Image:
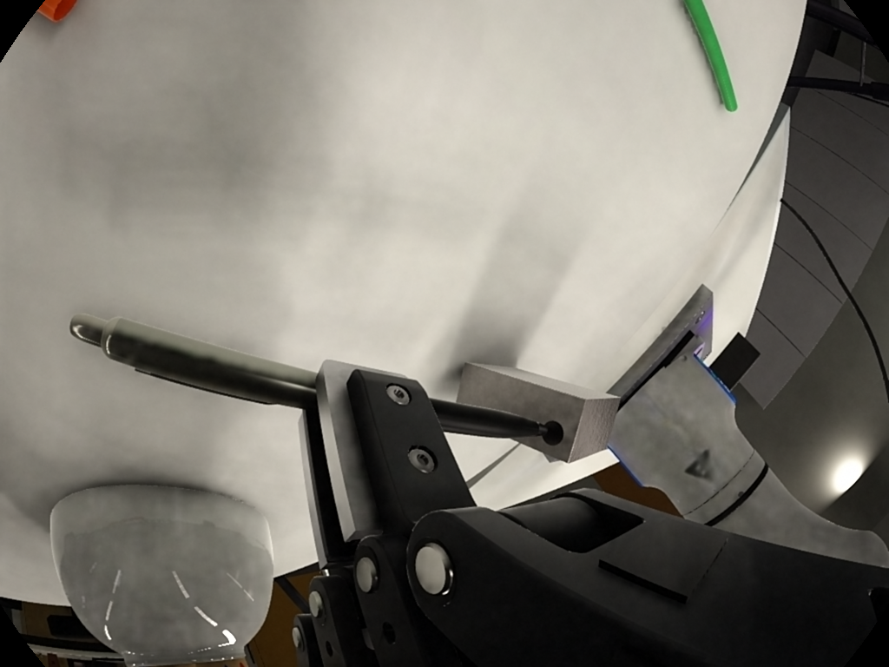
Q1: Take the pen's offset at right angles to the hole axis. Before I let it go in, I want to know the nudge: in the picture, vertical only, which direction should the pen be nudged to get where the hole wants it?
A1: Down

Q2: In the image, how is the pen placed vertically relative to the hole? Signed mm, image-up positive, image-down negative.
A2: +2 mm

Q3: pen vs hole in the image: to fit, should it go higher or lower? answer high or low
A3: low

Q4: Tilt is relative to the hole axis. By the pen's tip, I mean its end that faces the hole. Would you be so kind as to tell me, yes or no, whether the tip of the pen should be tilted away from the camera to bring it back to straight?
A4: Yes

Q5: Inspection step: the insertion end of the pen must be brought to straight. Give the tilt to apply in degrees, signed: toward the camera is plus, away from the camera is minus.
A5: -7°

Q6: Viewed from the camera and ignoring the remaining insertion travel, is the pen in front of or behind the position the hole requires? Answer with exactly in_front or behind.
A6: in_front

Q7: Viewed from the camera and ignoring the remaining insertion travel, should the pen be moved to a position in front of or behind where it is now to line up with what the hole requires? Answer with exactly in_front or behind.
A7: behind

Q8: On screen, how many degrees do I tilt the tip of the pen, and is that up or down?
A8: 10°, up
